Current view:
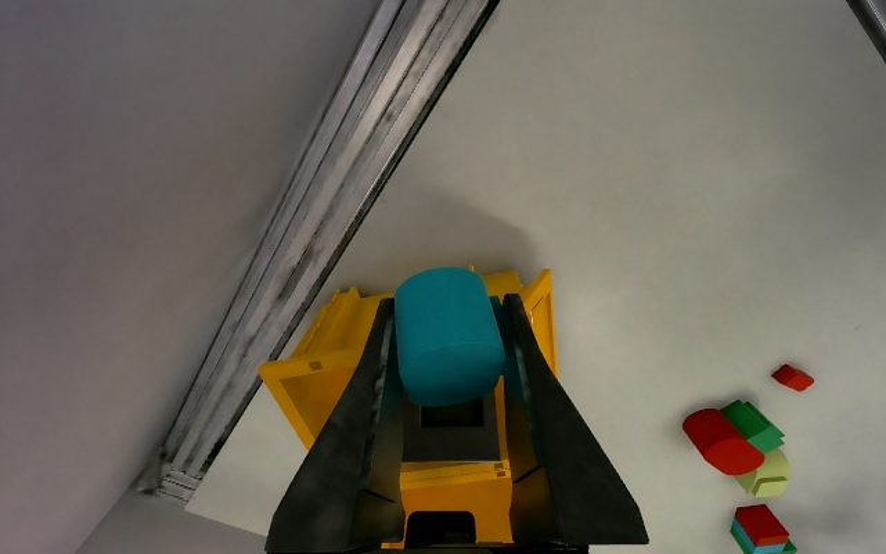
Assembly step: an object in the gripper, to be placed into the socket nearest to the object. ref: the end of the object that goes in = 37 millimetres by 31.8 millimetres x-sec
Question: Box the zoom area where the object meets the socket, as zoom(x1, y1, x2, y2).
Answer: zoom(340, 280, 530, 470)
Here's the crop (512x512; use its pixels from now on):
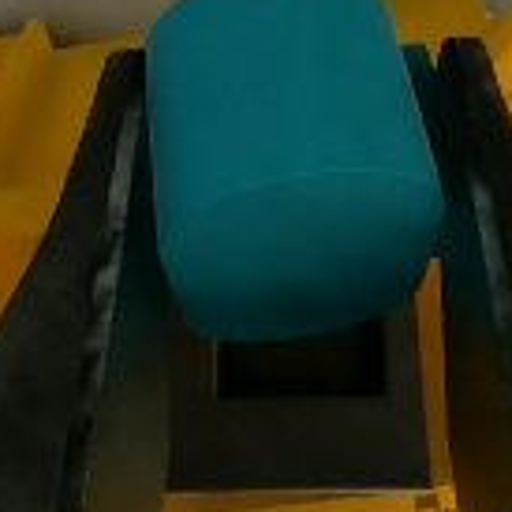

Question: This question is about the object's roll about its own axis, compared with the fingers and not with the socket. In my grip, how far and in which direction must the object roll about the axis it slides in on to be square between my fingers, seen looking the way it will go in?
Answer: 9° clockwise

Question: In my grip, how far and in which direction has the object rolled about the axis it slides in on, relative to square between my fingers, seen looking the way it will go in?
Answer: 9° counterclockwise

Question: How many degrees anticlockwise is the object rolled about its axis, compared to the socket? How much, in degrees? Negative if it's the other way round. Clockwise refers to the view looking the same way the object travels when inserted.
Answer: 9

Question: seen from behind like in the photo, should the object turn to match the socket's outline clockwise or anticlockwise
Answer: clockwise

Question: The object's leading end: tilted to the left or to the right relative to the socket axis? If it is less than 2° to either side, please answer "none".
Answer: none

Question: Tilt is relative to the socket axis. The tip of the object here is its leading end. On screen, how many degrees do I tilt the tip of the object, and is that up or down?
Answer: 6°, up

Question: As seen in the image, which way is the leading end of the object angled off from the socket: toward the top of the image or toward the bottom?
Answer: bottom
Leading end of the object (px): (290, 249)
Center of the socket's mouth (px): (298, 314)
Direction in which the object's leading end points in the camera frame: [0.03, 0.60, 0.80]
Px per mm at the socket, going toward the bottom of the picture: 4.2

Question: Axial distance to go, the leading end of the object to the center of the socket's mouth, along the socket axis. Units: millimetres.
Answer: Unclear when looking along the axis: probably 45 to 69 mm. A look from the side would help.
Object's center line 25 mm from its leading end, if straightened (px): (286, 207)
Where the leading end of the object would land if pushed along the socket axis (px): (298, 322)
